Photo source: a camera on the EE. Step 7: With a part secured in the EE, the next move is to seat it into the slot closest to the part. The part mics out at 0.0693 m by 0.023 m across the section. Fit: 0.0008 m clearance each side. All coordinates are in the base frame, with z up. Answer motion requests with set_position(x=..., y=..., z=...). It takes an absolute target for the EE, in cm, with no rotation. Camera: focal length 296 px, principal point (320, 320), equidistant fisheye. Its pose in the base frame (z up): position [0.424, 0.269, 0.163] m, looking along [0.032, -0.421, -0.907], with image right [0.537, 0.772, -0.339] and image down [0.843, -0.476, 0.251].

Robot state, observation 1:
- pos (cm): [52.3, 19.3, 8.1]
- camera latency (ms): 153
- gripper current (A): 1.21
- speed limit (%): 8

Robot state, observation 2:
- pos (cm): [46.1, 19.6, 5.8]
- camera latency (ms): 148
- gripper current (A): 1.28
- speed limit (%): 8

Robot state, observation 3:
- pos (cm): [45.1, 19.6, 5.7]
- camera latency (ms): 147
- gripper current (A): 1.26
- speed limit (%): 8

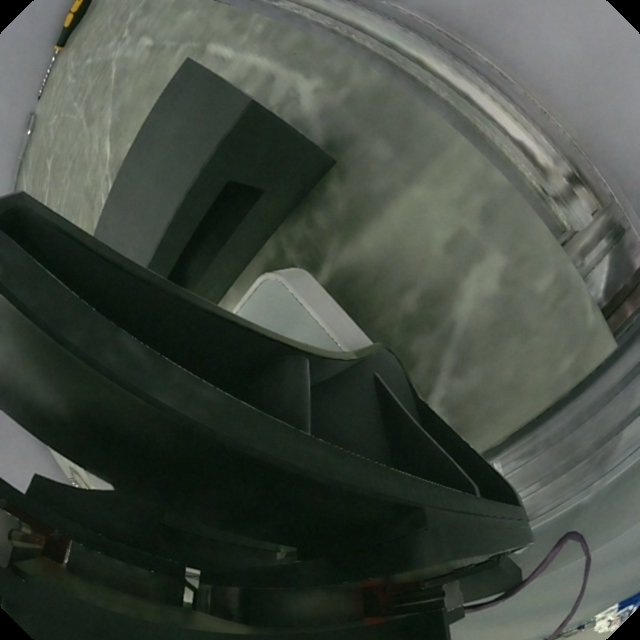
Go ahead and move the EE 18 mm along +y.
set_position(x=45.1, y=21.4, z=5.7)

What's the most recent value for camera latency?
147 ms

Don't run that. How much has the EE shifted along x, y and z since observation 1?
[-7.2, 0.3, -2.4]

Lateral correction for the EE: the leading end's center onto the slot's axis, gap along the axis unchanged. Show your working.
Now at [45.1, 19.6, 5.7]
Move by [-0.3, 1.4, 1.4]
x: 45.1 - 0.3 = 44.8
y: 19.6 + 1.4 = 21.0
z: 5.7 + 1.4 = 7.1
Final answer: set_position(x=44.8, y=21.0, z=7.1)
